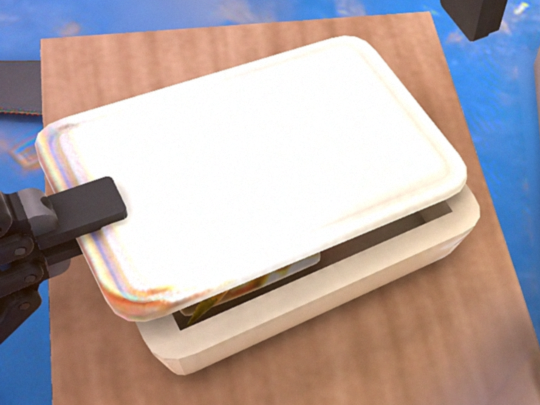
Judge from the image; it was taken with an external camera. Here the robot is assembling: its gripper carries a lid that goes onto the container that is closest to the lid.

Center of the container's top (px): (284, 195)
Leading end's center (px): (258, 161)
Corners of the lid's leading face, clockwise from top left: (26, 136), (359, 36), (478, 186), (121, 334)
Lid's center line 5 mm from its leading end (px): (258, 155)
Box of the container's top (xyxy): [63, 60, 492, 371]
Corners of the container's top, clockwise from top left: (63, 168), (381, 60), (492, 220), (157, 371)
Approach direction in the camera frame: [-0.18, 0.56, 0.81]
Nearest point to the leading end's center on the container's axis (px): (284, 185)
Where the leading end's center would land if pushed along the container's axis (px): (258, 172)
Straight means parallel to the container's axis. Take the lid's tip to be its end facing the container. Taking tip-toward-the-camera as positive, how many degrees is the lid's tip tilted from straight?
6 degrees
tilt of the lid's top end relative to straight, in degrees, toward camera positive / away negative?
-6°
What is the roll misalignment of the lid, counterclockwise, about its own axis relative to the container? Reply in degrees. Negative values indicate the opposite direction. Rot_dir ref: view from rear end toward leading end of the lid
+1
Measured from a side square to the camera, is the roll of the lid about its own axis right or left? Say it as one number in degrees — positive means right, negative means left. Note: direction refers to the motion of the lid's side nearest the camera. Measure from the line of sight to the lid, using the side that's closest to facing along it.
+24
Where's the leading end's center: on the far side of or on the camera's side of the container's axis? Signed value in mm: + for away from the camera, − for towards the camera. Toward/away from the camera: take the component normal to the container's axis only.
+13.3
